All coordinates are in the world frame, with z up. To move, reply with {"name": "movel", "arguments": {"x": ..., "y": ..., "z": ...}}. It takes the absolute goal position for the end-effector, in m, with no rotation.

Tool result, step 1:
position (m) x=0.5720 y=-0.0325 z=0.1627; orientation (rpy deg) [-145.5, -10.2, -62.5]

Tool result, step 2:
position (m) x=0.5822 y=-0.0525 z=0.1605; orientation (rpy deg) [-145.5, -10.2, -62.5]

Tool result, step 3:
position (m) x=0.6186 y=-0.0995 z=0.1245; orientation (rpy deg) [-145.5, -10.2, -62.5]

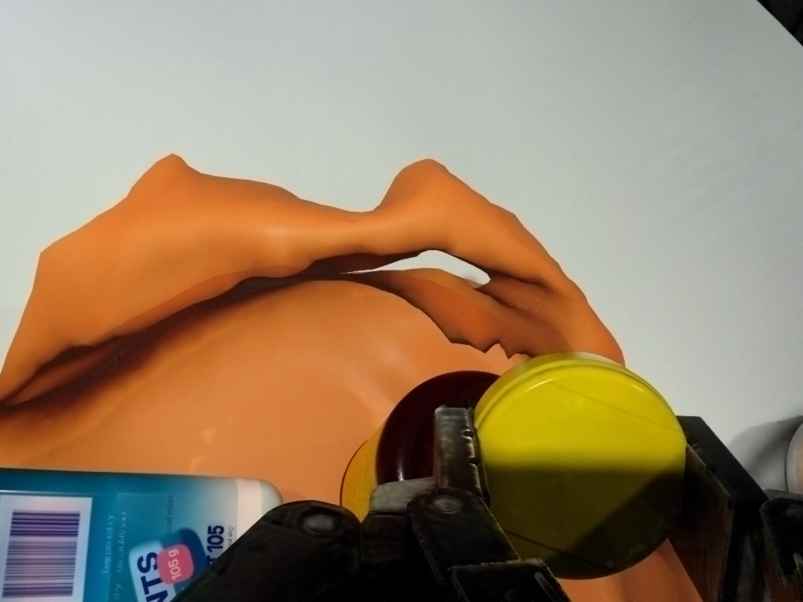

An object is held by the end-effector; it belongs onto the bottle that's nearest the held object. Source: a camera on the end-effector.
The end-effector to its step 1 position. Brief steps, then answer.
Now at x=0.6186 y=-0.0995 z=0.1245
Move by x=-0.0466 y=0.0670 z=0.0382
x: 0.6186 - 0.0466 = 0.5720
y: -0.0995 + 0.0670 = -0.0325
z: 0.1245 + 0.0382 = 0.1627
=> {"name": "movel", "arguments": {"x": 0.5720, "y": -0.0325, "z": 0.1627}}
